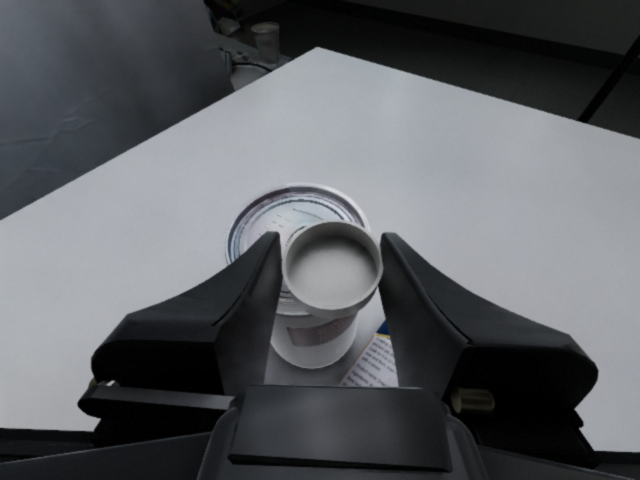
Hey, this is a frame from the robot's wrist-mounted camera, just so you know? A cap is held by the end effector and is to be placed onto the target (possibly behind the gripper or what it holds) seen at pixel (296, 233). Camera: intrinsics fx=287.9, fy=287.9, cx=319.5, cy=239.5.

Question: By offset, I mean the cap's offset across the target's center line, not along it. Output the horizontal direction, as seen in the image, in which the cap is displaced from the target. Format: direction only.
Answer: right
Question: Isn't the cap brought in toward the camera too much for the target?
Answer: Yes
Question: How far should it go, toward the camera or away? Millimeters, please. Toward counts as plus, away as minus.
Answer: -29.5 mm
